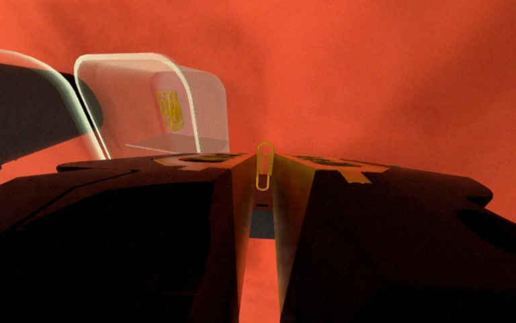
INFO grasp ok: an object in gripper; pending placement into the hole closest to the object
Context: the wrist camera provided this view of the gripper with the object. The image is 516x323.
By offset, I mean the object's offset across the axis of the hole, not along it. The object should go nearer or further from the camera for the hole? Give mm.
Further, 4 mm.
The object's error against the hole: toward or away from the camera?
Toward
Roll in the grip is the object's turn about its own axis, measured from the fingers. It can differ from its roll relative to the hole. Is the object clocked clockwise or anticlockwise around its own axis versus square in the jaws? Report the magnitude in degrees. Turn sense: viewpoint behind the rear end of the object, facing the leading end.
Hard to tell from this view: probably between 13° clockwise and 18° anticlockwise. A closer look or another angle would help.
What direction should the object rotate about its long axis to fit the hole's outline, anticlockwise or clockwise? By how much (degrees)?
Unclear from this view: probably between 15° clockwise and 16° anticlockwise. A closer look or another angle would help.
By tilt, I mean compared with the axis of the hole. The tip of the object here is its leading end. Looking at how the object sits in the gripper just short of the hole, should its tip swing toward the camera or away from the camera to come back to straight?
Its tip should swing 10° toward the camera.
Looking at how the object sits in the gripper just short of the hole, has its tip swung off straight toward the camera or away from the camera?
Its tip has swung 10° away from the camera.
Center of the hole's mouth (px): [262, 205]
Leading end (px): [262, 190]
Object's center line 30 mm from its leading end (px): [264, 150]
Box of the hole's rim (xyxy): [255, 204, 268, 206]
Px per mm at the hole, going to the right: 1.4
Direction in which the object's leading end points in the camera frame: [-0.02, 0.80, 0.60]
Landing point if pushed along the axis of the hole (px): [261, 210]
